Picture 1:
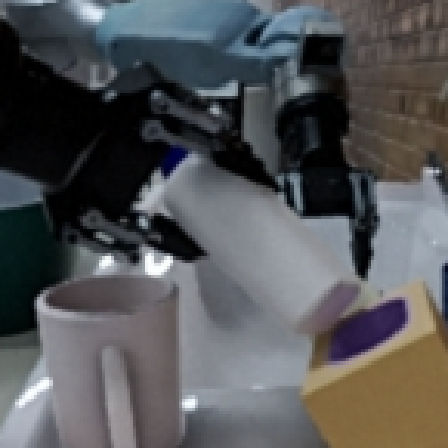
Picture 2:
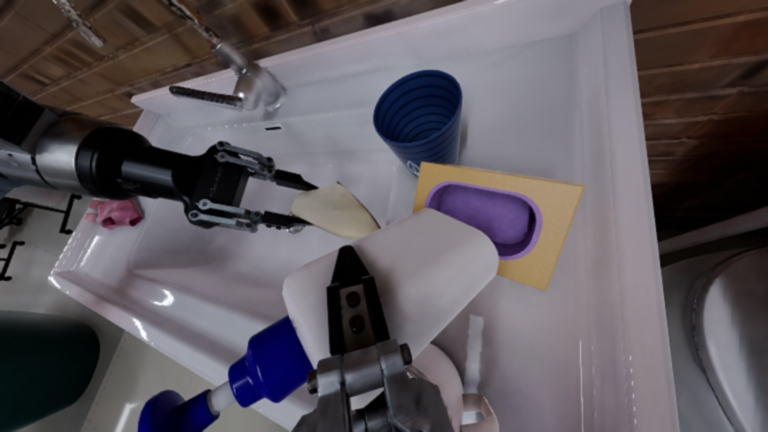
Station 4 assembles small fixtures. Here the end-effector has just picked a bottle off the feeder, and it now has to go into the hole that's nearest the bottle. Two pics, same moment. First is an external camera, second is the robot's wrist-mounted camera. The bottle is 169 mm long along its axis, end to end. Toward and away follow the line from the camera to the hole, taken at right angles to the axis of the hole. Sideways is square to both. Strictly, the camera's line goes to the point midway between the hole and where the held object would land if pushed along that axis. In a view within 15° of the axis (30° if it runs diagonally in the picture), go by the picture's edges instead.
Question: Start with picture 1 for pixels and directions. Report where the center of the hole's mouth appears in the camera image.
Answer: (368, 328)
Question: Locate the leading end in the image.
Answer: (332, 311)
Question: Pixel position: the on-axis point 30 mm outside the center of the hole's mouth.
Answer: (342, 279)
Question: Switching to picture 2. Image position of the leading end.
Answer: (455, 239)
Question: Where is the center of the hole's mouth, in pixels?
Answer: (475, 219)
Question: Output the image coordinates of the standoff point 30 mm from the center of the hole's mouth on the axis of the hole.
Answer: (465, 227)
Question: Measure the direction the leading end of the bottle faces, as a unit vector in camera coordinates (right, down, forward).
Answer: [0.79, -0.39, 0.47]
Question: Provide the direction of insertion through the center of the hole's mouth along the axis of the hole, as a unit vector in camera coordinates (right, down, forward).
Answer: [0.54, -0.17, 0.83]
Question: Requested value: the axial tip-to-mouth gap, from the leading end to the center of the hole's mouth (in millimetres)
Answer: 15.8 mm
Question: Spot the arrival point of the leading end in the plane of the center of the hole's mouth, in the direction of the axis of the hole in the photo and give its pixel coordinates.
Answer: (461, 234)
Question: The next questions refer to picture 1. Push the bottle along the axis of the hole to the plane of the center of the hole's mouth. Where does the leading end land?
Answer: (345, 335)
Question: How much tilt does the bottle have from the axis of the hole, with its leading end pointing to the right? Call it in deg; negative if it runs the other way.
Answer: 16
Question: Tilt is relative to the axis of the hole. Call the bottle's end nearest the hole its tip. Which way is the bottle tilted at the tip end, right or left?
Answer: Right
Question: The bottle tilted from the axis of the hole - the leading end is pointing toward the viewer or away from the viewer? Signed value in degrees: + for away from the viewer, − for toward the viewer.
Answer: -24
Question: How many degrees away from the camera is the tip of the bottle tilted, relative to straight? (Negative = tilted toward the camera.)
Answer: -24°
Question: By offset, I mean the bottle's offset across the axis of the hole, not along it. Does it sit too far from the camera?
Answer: Yes.
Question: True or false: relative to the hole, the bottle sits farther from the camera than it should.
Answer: True
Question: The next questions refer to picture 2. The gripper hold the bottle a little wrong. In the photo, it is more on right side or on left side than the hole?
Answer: Left side
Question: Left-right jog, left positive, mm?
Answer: -9.5 mm
